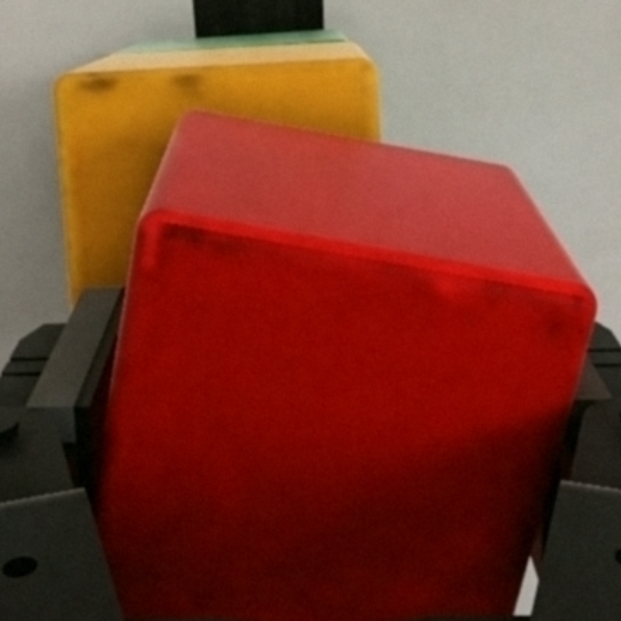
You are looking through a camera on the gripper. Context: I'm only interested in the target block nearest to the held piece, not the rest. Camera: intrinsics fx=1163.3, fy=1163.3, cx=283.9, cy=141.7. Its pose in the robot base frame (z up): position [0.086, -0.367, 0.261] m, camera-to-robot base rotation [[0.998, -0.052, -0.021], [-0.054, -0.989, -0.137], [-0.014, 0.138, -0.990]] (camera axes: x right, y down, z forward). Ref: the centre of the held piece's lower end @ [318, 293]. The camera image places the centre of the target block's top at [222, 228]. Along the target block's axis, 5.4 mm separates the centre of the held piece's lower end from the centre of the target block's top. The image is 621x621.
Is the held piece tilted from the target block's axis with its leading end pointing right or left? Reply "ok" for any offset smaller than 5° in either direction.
ok
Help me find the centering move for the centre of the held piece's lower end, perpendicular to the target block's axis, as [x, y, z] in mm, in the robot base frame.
[-13.3, 8.9, 0.0]
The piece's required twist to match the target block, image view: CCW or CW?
CCW
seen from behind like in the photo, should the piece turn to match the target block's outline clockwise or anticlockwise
anticlockwise
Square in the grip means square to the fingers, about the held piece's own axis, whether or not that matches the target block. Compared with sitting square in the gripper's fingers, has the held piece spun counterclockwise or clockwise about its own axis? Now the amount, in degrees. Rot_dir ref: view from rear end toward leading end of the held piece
12° clockwise
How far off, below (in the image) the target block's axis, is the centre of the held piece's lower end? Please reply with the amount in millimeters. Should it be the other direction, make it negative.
8.1
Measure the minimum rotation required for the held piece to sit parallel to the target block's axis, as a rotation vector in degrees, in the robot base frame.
[-7, 0, 0]
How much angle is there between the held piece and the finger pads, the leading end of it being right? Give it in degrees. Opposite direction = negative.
0
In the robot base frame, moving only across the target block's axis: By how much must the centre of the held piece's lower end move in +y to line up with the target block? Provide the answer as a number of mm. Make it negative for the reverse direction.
8.9
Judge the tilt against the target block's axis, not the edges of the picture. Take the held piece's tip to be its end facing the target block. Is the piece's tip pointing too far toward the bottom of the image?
No
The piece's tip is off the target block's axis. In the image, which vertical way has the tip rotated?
Up
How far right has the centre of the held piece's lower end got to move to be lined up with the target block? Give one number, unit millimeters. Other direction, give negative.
-13.8
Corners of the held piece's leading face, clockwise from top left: [183, 104], [516, 165], [442, 467], [131, 414]
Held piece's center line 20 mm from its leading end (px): [321, 354]
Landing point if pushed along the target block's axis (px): [317, 283]
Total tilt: 7°
